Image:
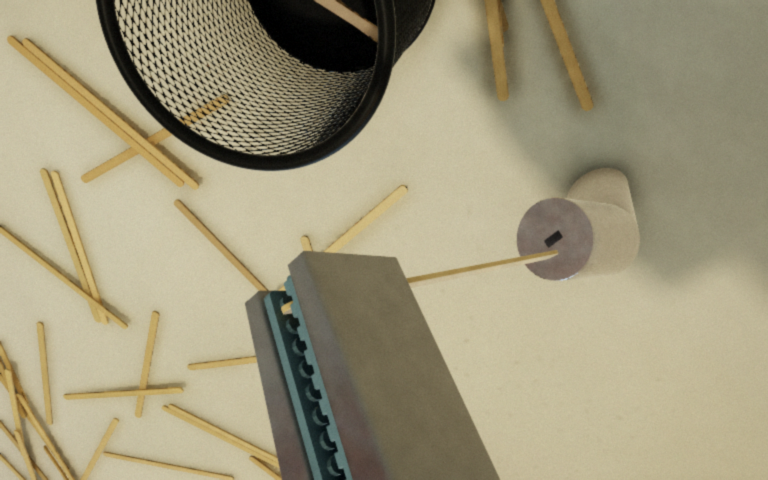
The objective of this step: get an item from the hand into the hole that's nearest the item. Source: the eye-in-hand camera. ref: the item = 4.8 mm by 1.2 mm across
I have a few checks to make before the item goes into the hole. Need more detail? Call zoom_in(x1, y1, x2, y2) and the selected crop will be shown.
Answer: zoom_in(490, 150, 660, 320)
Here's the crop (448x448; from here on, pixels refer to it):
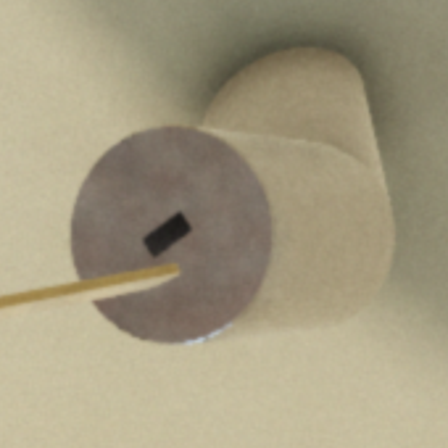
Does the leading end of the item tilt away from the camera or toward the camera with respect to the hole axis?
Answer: away
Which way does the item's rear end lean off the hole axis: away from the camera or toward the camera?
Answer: toward
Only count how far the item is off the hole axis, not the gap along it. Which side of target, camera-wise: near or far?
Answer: Near.
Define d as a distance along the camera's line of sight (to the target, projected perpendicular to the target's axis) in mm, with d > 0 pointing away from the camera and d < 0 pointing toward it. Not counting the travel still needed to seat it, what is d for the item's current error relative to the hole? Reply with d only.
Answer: -11.3
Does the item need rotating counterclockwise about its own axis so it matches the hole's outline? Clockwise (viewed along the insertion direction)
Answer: yes
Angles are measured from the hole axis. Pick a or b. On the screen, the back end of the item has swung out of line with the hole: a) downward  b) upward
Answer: a
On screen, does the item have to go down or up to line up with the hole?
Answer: Up
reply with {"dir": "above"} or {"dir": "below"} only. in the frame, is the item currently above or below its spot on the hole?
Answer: {"dir": "below"}
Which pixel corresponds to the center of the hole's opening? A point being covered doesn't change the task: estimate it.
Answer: (166, 234)
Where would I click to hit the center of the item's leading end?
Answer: (167, 274)
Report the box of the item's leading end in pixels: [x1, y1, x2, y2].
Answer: [149, 261, 186, 287]
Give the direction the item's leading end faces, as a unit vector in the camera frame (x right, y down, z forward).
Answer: [0.63, -0.07, 0.77]
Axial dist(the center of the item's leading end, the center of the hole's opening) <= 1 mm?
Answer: no
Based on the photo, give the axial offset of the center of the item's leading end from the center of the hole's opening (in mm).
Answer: 23.1
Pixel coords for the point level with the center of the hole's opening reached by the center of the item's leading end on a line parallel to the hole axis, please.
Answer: (249, 273)
